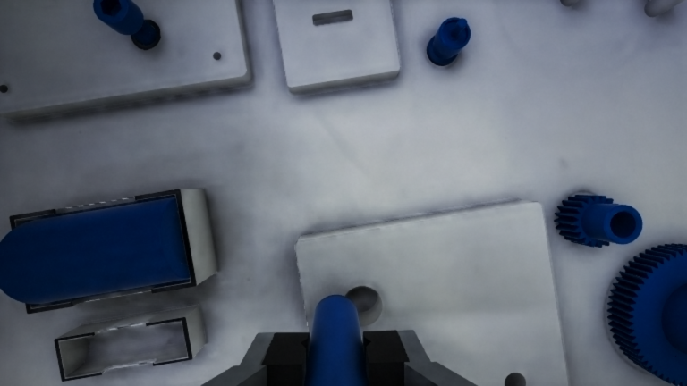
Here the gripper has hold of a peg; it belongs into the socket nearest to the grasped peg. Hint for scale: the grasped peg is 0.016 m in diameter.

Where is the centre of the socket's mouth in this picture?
(362, 306)
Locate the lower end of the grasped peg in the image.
(335, 314)
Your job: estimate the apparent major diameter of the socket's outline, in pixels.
41 px
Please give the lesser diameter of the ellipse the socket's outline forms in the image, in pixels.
40 px
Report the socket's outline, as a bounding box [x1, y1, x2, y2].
[341, 286, 382, 326]
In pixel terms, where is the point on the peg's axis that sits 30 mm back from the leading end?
(336, 374)
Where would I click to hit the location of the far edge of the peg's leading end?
(337, 335)
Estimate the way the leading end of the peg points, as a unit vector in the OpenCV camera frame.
[-0.03, -0.08, 1.00]
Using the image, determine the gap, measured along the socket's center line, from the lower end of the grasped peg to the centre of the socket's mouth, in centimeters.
1.30 cm
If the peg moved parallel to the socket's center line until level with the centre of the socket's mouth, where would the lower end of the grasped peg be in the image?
(336, 300)
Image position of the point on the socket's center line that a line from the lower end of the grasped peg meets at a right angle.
(365, 321)
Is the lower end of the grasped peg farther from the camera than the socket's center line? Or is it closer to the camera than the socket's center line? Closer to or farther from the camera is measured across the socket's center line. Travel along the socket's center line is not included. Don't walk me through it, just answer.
closer
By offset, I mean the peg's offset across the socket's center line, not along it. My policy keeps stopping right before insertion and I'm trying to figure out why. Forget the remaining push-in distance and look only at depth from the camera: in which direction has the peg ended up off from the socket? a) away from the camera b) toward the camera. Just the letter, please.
b
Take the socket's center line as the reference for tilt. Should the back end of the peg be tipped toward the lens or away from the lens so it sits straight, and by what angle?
Toward the lens, 4°
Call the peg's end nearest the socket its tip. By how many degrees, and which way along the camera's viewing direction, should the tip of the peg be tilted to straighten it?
4° away from the camera
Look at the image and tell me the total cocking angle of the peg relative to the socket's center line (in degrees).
4°
